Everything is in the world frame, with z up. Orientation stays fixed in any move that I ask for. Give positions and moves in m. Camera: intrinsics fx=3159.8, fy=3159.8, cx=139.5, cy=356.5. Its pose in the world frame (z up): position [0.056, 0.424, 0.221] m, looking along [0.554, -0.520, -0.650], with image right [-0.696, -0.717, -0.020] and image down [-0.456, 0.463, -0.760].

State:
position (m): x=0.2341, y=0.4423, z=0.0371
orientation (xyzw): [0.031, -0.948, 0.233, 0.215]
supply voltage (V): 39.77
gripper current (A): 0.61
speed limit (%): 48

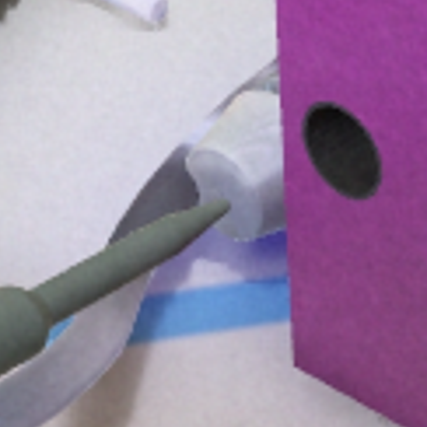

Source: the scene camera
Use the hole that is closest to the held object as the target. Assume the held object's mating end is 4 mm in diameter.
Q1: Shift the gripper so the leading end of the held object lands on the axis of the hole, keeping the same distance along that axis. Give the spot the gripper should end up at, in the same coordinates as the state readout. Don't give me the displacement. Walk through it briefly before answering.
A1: Now at x=0.2341, y=0.4423, z=0.0371
Move by x=-0.0041, y=0.0000, z=0.0022
x: 0.2341 - 0.0041 = 0.2300
y: 0.4423 + 0.0000 = 0.4423
z: 0.0371 + 0.0022 = 0.0393
So: x=0.2300, y=0.4423, z=0.0393
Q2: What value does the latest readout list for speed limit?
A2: 48%
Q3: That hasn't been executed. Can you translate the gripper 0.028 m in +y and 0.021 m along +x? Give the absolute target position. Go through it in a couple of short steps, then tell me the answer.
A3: Now at x=0.2341, y=0.4423, z=0.0371
Move by x=0.0210, y=0.0280, z=0.0000
x: 0.2341 + 0.0210 = 0.2551
y: 0.4423 + 0.0280 = 0.4703
z: 0.0371 + 0.0000 = 0.0371
So: x=0.2551, y=0.4703, z=0.0371
